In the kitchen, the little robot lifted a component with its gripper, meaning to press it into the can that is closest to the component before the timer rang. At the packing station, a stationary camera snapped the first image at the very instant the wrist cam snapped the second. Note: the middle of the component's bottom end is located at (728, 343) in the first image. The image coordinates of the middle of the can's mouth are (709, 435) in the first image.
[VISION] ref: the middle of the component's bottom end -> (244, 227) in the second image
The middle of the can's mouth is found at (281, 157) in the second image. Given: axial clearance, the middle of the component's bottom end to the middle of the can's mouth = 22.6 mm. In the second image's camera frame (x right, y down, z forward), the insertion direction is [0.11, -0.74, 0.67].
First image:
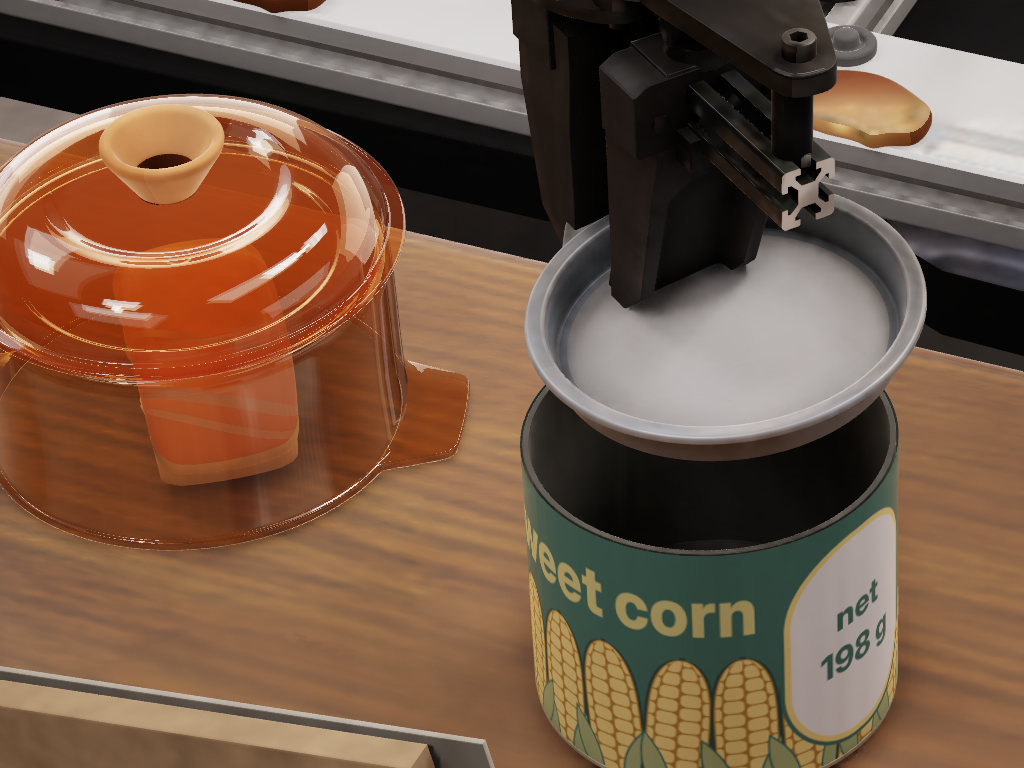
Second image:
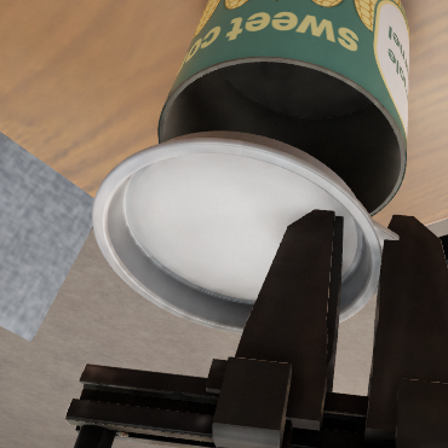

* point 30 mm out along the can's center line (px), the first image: (705, 293)
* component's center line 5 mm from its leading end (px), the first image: (726, 320)
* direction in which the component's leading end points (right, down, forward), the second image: [0.12, -0.67, 0.73]
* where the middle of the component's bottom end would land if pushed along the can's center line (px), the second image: (261, 159)
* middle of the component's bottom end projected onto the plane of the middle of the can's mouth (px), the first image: (731, 449)
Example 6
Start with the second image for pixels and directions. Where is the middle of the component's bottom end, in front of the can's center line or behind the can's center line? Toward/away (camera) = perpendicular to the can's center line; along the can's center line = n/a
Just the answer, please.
behind
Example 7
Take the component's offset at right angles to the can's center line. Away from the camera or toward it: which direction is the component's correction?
Toward the camera.
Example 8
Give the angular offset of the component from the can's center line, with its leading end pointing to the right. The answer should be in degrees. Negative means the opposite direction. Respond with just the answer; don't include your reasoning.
2
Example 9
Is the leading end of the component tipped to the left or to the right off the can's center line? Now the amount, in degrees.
2 deg right
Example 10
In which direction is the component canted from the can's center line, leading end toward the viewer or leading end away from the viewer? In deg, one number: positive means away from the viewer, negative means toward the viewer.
5
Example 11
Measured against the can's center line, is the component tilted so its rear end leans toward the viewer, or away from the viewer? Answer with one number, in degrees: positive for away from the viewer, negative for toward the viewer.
-5
